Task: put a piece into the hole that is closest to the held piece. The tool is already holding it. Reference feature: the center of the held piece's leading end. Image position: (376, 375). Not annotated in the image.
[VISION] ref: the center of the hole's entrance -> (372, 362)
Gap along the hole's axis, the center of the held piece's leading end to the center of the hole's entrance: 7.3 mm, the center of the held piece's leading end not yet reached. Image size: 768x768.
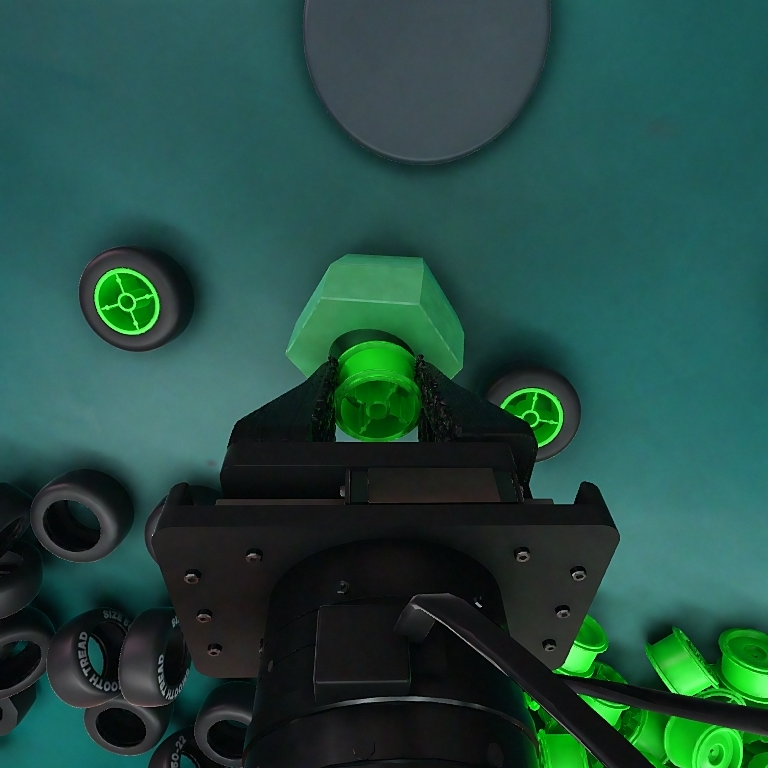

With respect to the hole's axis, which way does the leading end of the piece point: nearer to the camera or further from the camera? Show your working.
Leading end at (376, 375)
20 mm back along its center line: (377, 407)
If it were straight, that would be at (369, 414)
The difference has a component of 7.3 px nearer to the camera
At about 1.71 px/mm, that's 7.3 / 1.71 = 4.3 mm
Its rear end leans asin(4.3 / 20) = 12° that way, so its leading end points further from the camera
So: Further

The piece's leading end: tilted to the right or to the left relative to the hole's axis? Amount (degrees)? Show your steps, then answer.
Leading end at (376, 375)
20 mm back along its center line: (377, 407)
If it were straight, that would be at (369, 414)
The difference has a component of 7.3 px to the right
At about 2.72 px/mm, that's 7.3 / 2.72 = 2.7 mm
Its rear end leans asin(2.7 / 20) = 8° that way, so its leading end points to the left
So: Left, 8 deg

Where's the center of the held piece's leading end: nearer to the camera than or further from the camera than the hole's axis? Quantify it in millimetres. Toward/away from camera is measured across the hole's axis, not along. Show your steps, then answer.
Leading end at (376, 375), hole at (372, 362)
Gap along the axis ≈ 7.3 mm
Pushed straight in, it lands at (378, 362)
Its miss has a component of 0.7 px nearer to the camera
Scale that way ≈ 1.72 px/mm
Offset = 0.7 / 1.72 = 0.4 mm
So: Nearer, 0.4 mm

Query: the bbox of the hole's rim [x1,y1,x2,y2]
[328, 328, 416, 391]

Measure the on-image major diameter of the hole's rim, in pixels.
89 px

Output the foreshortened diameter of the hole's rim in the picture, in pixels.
61 px

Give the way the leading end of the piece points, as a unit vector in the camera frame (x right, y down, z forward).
[-0.04, -0.60, 0.80]
